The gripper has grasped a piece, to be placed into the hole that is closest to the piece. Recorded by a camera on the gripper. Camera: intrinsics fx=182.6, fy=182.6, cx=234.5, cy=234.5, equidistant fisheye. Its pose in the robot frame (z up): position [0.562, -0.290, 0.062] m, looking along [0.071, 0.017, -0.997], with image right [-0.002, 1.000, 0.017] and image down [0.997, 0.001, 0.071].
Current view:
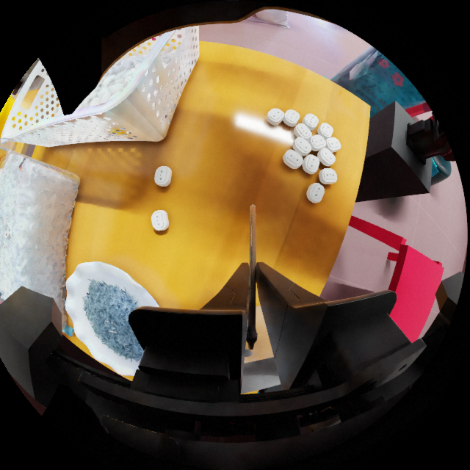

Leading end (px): x=250, y=348
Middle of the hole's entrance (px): x=246, y=353
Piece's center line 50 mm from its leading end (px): x=252, y=295
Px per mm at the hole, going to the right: 1.3
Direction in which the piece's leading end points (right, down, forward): [0.02, 0.98, 0.21]
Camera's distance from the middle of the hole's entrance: 15.1 cm
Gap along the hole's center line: 2.9 mm
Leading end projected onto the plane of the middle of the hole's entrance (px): x=250, y=350
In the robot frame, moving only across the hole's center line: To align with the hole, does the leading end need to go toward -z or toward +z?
+z
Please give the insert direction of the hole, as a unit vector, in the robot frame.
[1.00, 0.00, 0.00]
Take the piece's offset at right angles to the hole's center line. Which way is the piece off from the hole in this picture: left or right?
right
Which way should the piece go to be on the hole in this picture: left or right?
left
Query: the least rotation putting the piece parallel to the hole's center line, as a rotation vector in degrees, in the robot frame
[0, -8, -2]
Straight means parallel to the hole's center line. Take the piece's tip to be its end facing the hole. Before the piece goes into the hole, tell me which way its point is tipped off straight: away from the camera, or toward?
Away
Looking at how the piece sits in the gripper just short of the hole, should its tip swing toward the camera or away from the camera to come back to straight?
Its tip should swing 8° toward the camera.
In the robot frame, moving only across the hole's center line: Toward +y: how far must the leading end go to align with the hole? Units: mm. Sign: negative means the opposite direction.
-3.8
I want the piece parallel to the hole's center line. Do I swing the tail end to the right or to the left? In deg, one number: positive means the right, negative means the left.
1
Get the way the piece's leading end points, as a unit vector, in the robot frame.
[0.99, 0.03, -0.14]
